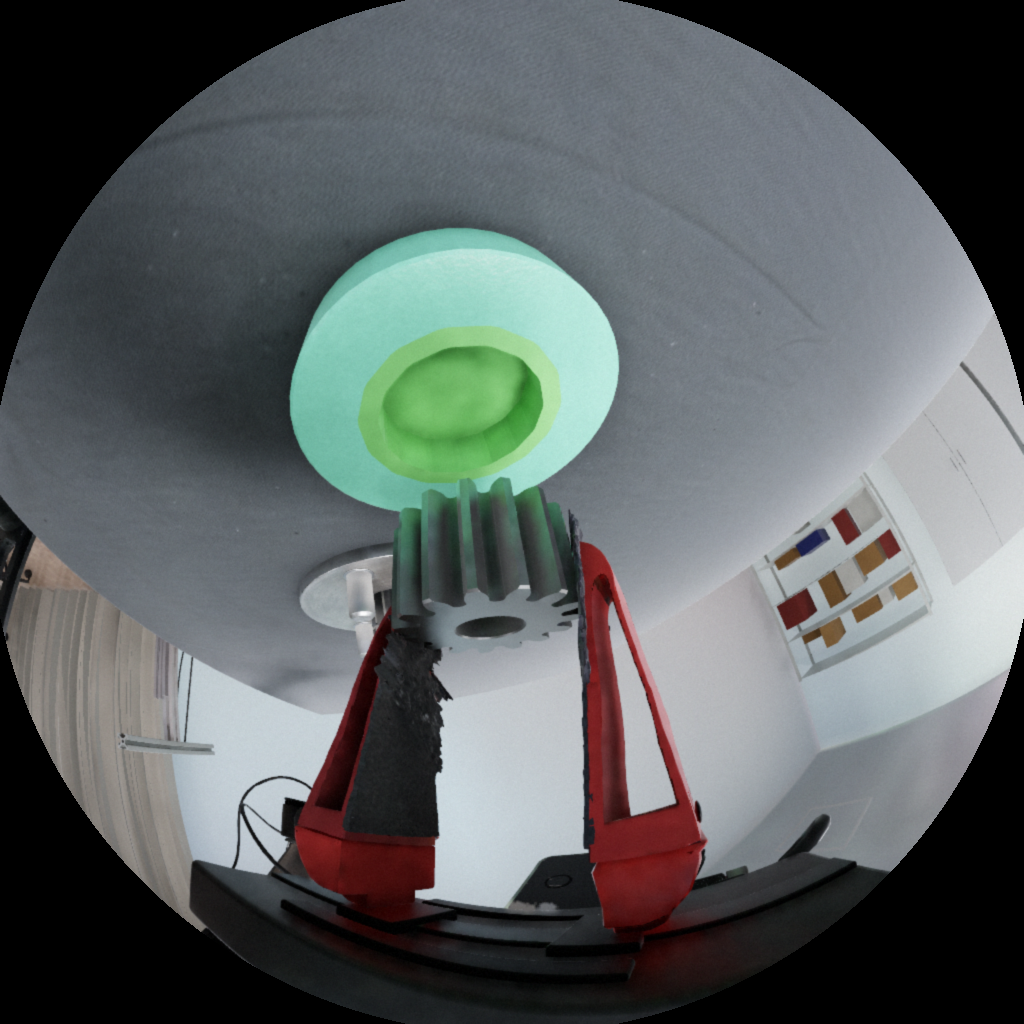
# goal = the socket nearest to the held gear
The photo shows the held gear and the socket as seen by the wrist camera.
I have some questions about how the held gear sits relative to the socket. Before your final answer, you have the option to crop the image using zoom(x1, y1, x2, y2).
zoom(270, 280, 790, 800)
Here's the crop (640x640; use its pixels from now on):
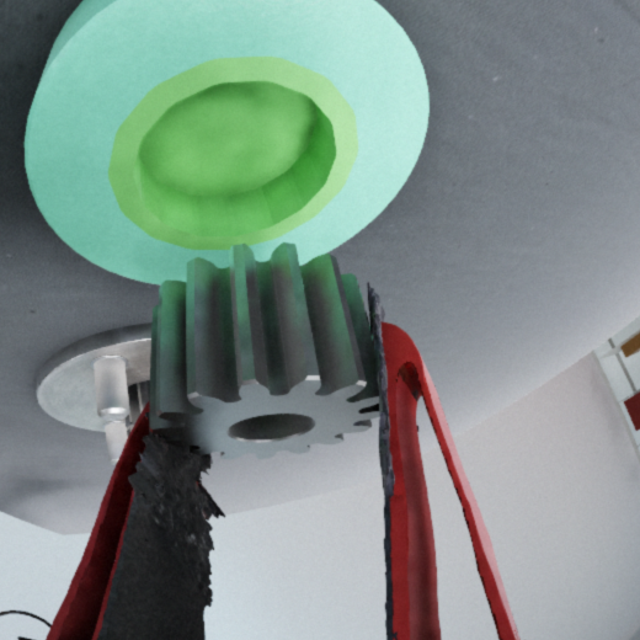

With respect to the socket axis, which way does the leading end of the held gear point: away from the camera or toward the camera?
away

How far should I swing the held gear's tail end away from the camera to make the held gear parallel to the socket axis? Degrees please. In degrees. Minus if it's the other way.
5

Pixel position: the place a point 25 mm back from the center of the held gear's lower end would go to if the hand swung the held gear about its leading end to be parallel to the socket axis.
(288, 427)

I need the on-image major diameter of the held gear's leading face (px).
206 px

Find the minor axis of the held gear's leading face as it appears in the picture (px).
117 px

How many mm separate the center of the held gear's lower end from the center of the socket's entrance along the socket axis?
29.7 mm

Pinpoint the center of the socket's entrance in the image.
(237, 169)

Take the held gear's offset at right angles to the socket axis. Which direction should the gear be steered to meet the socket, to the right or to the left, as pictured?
It should be steered to the right.

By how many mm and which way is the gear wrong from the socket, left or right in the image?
3.4 mm left

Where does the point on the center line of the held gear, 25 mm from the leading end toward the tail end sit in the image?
(271, 427)

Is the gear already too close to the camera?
No

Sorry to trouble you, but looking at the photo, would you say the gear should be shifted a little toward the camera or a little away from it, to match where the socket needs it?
toward

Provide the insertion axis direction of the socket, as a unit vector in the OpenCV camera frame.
[-0.26, -0.82, 0.51]

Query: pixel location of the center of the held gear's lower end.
(257, 310)

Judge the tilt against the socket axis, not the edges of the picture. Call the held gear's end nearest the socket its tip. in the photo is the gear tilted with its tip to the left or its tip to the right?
right

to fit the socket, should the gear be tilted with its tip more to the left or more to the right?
left

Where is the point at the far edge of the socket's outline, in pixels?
(252, 232)

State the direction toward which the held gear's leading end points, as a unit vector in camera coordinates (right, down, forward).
[-0.14, -0.80, 0.59]
